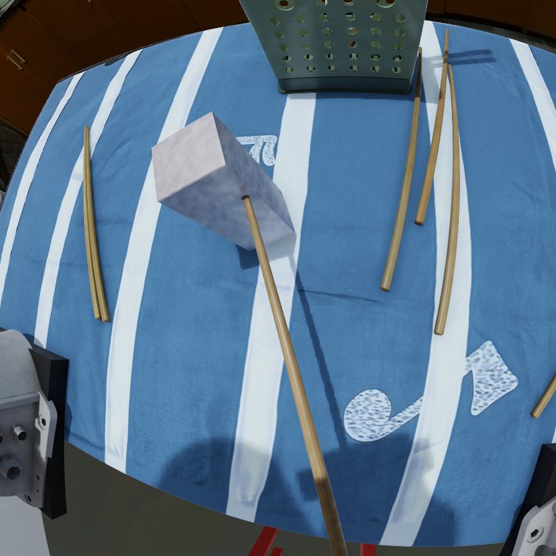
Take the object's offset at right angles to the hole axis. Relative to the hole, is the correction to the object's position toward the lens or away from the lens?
Away from the lens
